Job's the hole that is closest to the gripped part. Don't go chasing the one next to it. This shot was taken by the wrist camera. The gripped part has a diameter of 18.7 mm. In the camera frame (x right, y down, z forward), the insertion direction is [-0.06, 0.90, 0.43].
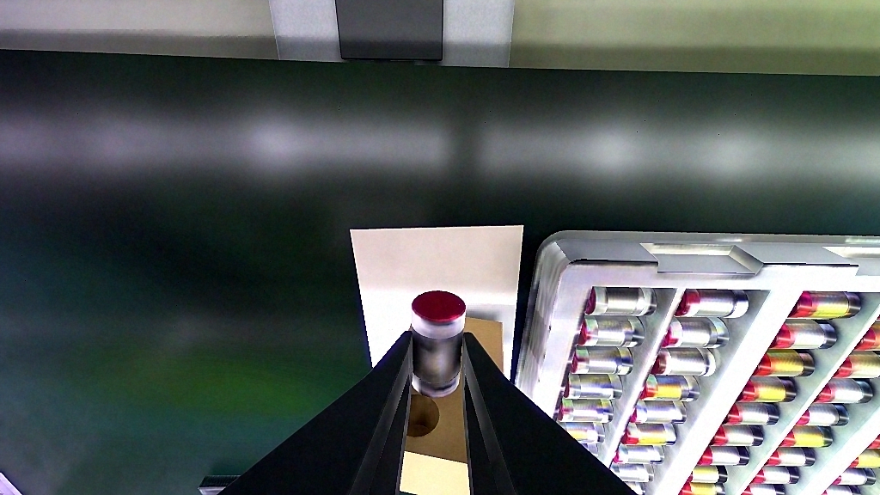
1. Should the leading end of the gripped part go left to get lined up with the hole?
Yes
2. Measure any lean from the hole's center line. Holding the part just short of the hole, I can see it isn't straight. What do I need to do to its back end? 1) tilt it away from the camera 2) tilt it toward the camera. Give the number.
2
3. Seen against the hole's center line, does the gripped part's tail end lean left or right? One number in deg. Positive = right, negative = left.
-1
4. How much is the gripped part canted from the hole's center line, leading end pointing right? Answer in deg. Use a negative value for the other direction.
1
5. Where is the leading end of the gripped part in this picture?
(434, 378)
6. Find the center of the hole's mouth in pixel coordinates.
(416, 414)
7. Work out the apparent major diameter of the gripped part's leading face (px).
49 px
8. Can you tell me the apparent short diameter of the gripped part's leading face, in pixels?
38 px
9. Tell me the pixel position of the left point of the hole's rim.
(392, 413)
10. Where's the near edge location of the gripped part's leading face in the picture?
(434, 398)
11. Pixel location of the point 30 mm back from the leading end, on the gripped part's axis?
(438, 313)
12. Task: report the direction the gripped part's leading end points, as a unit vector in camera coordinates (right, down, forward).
[-0.05, 0.92, 0.39]
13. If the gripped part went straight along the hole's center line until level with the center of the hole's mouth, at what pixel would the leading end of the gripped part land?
(432, 415)
